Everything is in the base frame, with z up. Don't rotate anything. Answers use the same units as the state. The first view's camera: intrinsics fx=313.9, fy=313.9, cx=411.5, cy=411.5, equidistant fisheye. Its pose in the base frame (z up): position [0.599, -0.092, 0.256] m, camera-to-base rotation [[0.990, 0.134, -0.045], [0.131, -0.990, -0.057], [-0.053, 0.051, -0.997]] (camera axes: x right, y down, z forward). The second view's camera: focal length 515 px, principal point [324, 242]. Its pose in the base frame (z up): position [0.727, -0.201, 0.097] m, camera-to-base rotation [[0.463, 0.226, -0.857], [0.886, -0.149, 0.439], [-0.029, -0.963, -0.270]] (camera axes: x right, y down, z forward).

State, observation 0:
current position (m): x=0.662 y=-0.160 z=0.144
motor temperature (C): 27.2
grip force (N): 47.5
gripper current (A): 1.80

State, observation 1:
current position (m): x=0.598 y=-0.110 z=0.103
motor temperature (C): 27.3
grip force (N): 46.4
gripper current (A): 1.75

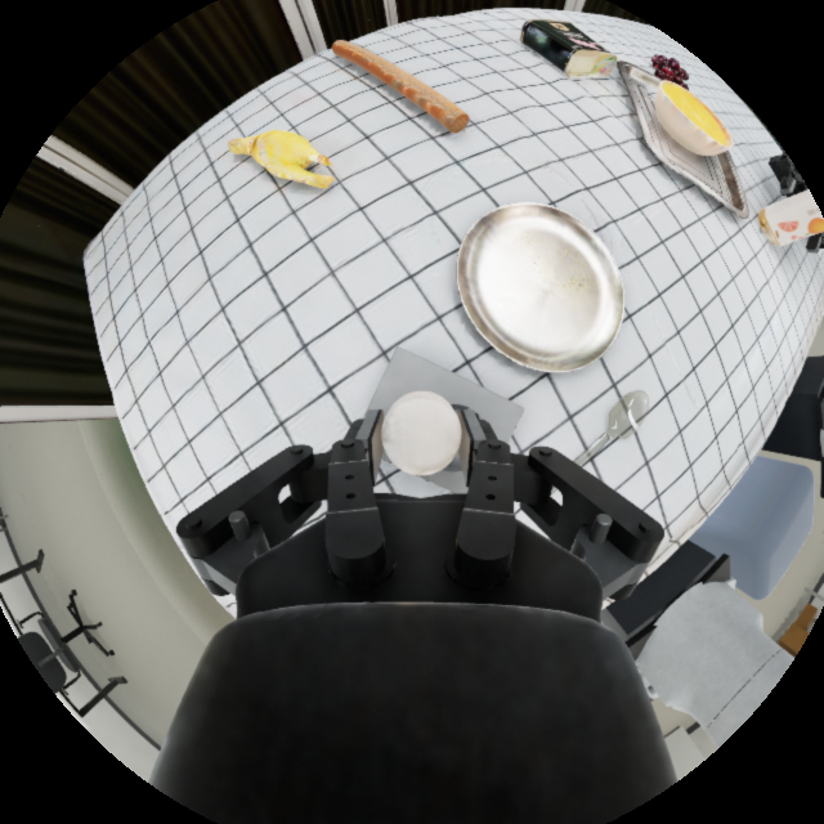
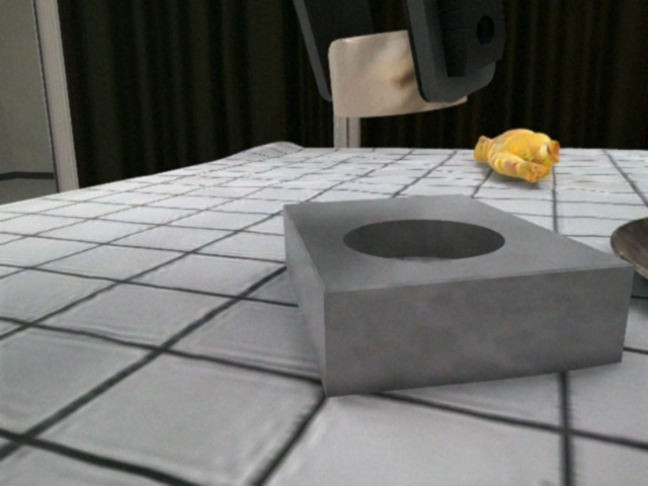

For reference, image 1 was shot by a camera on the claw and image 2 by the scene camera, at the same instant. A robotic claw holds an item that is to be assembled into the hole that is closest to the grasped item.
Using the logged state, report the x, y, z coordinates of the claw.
x=0.598 y=-0.110 z=0.103

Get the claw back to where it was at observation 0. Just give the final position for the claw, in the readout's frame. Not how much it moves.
x=0.662 y=-0.160 z=0.144

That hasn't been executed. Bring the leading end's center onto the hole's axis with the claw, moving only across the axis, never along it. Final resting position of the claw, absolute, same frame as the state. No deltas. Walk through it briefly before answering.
Now at x=0.598 y=-0.110 z=0.103
Move by x=0.021 y=-0.007 z=0.000
x: 0.598 + 0.021 = 0.619
y: -0.110 - 0.007 = -0.117
z: 0.103 + 0.000 = 0.103
Answer: x=0.619 y=-0.117 z=0.103

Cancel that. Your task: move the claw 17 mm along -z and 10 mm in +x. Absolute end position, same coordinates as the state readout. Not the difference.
x=0.608 y=-0.110 z=0.086
